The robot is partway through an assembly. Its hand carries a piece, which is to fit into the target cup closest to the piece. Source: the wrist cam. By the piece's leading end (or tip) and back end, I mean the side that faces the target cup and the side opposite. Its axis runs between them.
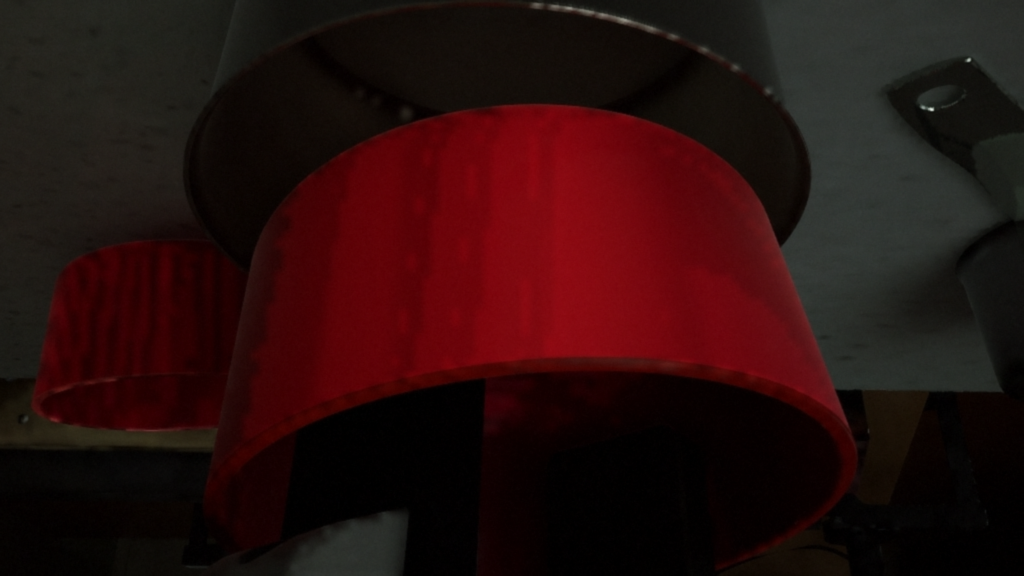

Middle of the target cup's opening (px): [504, 220]
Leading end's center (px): [511, 267]
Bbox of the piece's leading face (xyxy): [265, 94, 754, 381]
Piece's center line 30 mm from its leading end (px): [529, 471]
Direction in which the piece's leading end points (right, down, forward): [-0.07, -0.83, 0.56]
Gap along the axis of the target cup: 7.6 mm
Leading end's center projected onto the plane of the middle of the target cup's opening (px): [511, 219]
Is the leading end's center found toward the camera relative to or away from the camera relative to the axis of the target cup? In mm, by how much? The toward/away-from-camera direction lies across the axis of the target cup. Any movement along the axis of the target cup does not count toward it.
Toward, 0.3 mm
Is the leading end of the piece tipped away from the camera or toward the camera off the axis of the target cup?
Away
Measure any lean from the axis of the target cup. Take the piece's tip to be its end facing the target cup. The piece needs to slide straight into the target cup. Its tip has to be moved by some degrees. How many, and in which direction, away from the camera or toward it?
8.1 degrees, toward the camera.
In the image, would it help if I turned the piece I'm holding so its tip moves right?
Yes
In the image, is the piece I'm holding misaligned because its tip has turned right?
No
